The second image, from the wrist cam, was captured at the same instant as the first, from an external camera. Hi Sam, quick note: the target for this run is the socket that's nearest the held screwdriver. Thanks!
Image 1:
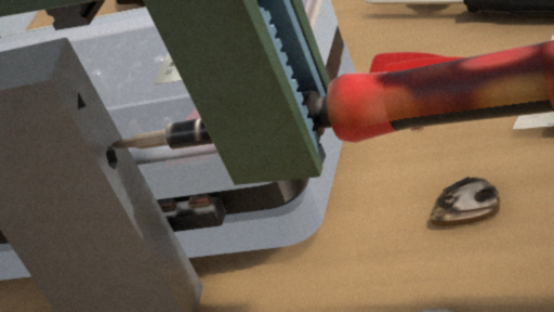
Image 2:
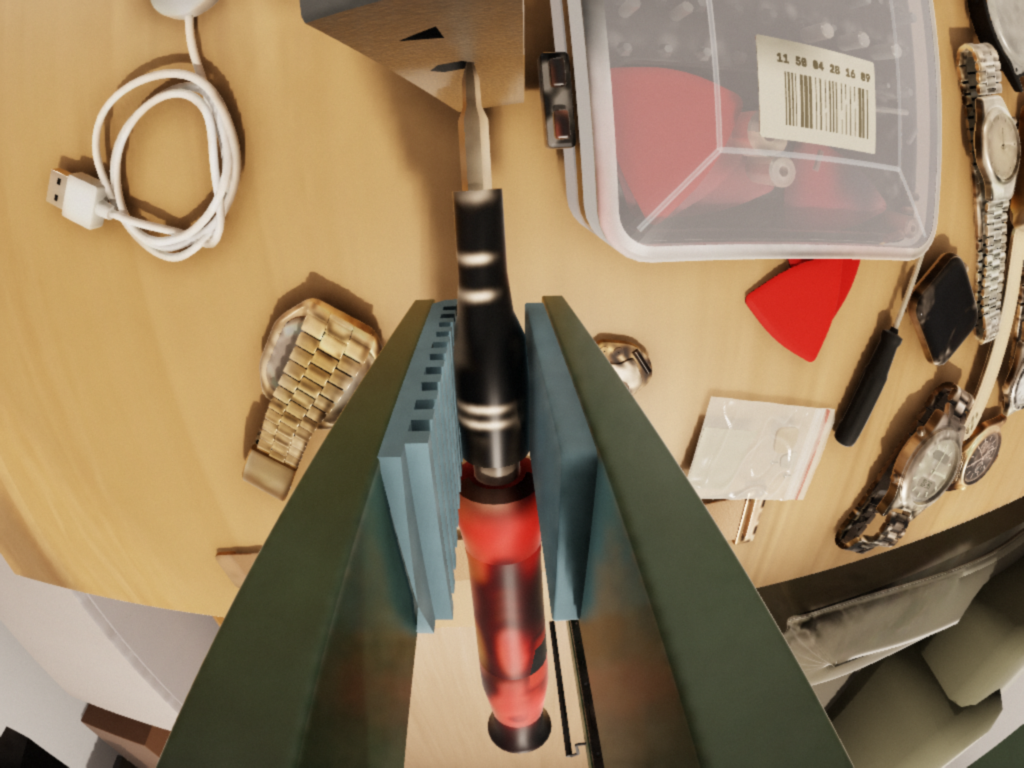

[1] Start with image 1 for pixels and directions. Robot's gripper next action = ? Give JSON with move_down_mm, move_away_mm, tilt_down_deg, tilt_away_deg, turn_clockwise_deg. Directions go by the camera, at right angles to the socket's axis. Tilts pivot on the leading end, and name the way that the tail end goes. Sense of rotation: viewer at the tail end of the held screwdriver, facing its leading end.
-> {"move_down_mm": 3.2, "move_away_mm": -0.8, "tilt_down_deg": -2, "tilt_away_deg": 5, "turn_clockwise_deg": 0}
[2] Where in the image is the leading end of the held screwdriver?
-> (111, 145)
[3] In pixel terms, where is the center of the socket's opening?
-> (111, 157)
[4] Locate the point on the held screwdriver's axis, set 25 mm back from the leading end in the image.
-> (193, 132)
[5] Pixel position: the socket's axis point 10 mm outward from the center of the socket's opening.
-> (145, 151)
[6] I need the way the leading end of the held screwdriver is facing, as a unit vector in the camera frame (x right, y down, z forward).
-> [-0.91, 0.13, 0.39]
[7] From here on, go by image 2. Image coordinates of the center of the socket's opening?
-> (452, 66)
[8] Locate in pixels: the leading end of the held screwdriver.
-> (469, 62)
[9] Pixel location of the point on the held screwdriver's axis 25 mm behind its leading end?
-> (480, 235)
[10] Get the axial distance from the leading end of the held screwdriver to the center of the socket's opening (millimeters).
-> 0.3
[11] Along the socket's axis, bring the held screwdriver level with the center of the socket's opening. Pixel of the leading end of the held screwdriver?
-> (469, 61)
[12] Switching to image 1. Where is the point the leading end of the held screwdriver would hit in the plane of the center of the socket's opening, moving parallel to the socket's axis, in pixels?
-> (110, 145)
